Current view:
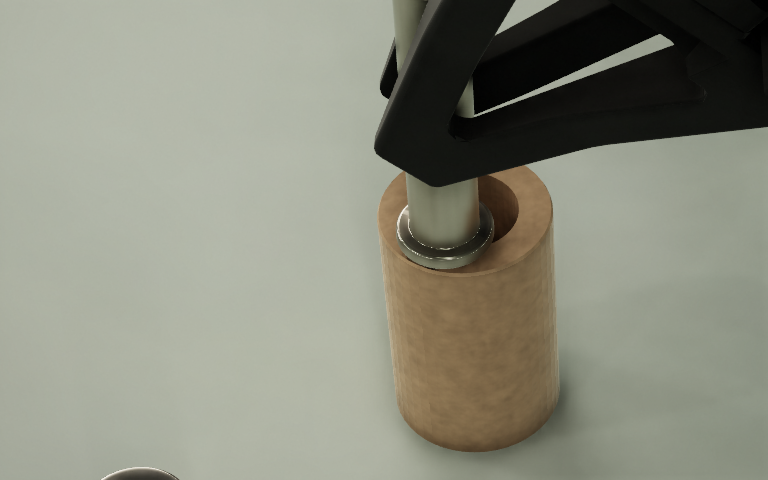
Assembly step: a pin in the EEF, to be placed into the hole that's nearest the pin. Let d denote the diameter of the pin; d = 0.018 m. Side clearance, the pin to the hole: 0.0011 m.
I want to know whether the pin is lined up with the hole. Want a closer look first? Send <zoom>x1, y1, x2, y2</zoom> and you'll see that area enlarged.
<zoom>350, 90, 640, 380</zoom>
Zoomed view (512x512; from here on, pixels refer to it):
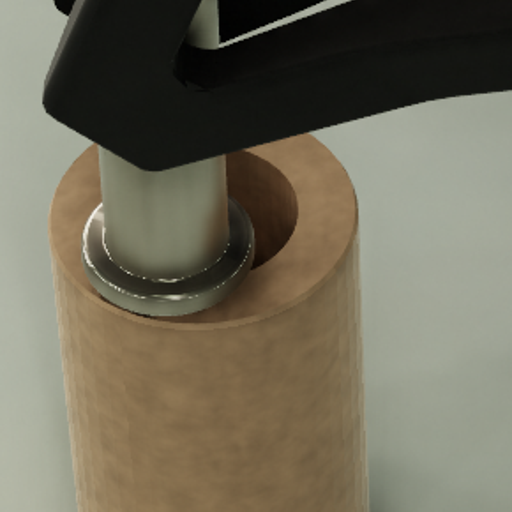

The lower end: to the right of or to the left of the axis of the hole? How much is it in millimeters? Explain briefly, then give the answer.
Lower end at [168, 255], hole at [202, 212]
Gap along the axis ≈ 0.3 mm
Pushed straight in, it lands at [168, 258]
Its miss has a component of 37.2 px to the left
Scale that way ≈ 9.58 px/mm
Offset = 37.2 / 9.58 = 3.9 mm
Answer: Left, 3.9 mm

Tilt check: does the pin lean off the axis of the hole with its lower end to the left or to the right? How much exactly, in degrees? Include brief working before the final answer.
Lower end at [168, 255]
10 mm back along its center line: [164, 188]
If it were straight, that would be at [162, 188]
The difference has a component of 1.1 px to the right
At about 9.78 px/mm, that's 1.1 / 9.78 = 0.1 mm
Its back end leans asin(0.1 / 10) = 1° that way, so its lower end points to the left
Answer: Left, 1°

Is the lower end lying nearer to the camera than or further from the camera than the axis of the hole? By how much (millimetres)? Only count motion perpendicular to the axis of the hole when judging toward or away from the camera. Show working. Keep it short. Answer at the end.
Lower end at [168, 255], hole at [202, 212]
Gap along the axis ≈ 0.3 mm
Pushed straight in, it lands at [168, 258]
Its miss has a component of 42.8 px nearer to the camera
Scale that way ≈ 6.84 px/mm
Offset = 42.8 / 6.84 = 6.3 mm
Answer: Nearer, 6.3 mm

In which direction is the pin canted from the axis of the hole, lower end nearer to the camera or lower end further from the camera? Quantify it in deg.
0°
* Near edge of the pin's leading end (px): [172, 318]
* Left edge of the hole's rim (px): [106, 219]
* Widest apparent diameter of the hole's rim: 192 px
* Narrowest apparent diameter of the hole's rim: 136 px
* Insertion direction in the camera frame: [0.07, 0.69, 0.72]
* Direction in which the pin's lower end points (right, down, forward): [0.06, 0.69, 0.72]
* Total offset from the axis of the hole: 7.4 mm
